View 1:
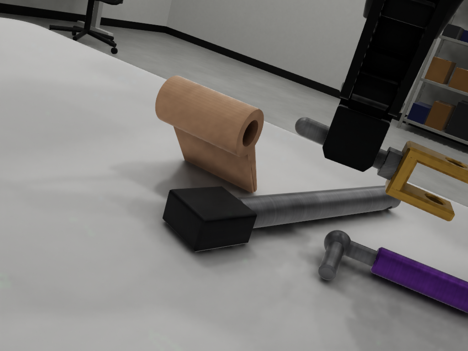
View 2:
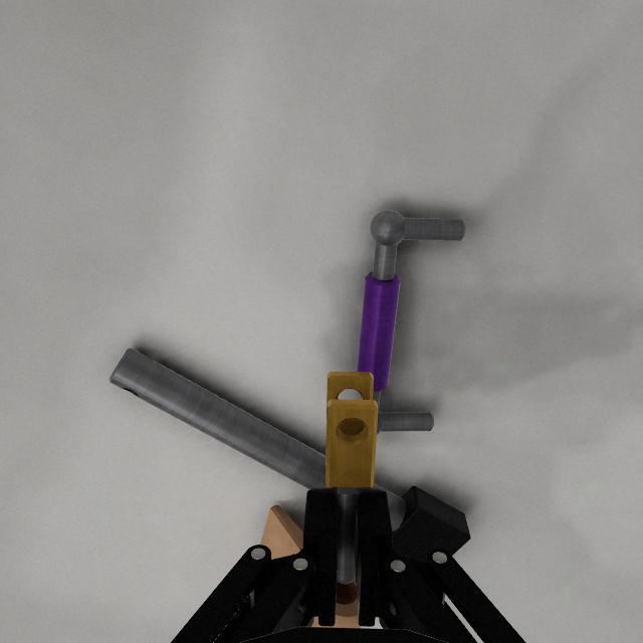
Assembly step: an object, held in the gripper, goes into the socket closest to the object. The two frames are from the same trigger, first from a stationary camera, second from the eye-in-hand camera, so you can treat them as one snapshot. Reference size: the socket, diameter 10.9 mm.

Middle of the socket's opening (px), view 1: (250, 133)
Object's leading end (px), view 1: (295, 122)
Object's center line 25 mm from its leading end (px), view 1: (359, 150)
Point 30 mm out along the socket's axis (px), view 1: (321, 164)
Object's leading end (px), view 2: (344, 580)
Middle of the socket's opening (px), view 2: (341, 589)
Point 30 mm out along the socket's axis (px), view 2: (367, 519)
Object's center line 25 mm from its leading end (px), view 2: (346, 509)
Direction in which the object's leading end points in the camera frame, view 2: [-0.01, 0.92, 0.38]
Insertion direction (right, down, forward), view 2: [-0.24, 0.87, 0.44]
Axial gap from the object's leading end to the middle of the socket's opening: 14.9 mm
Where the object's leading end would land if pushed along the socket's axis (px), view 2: (331, 614)
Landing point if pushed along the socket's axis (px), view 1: (261, 108)
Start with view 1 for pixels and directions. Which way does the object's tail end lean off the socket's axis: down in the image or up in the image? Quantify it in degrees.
0.6° down
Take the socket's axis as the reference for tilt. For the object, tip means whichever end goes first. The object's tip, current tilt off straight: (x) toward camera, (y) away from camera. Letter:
x
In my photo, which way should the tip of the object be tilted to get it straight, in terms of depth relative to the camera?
Away from the camera
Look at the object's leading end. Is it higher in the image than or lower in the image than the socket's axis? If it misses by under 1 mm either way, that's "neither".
Higher
